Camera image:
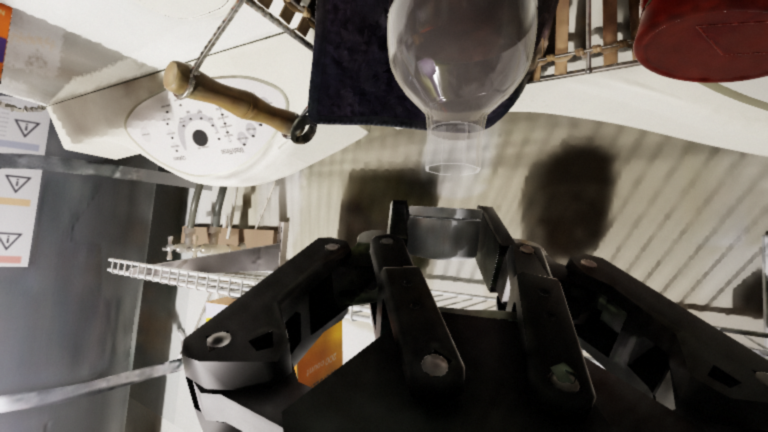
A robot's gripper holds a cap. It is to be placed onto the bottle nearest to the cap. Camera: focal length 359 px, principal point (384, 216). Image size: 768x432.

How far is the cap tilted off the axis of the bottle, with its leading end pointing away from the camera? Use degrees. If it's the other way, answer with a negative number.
-7
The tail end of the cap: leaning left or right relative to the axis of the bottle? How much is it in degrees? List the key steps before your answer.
Leading end at (445, 207)
20 mm back along its center line: (442, 253)
If it were straight, that would be at (442, 254)
The difference has a component of 0.1 px left
At about 2.37 px/mm, that's 0.1 / 2.37 = 0.0 mm
Its tail end leans asin(0.0 / 20) = 0° that way
Answer: 0 degrees
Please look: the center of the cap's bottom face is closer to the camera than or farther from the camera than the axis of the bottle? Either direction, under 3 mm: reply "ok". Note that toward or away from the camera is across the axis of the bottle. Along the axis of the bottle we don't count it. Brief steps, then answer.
Leading end at (445, 207), bottle at (452, 169)
Gap along the axis ≈ 19.3 mm
Pushed straight on, it lands at (447, 163)
Its miss has a component of 6.3 px closer to the camera
Scale that way ≈ 0.53 px/mm
Offset = 6.3 / 0.53 = 11.9 mm
Answer: closer
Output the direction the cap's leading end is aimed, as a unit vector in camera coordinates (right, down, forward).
[0.05, -1.00, -0.04]
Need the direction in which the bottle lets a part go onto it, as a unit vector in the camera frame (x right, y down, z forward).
[0.07, -0.99, 0.09]
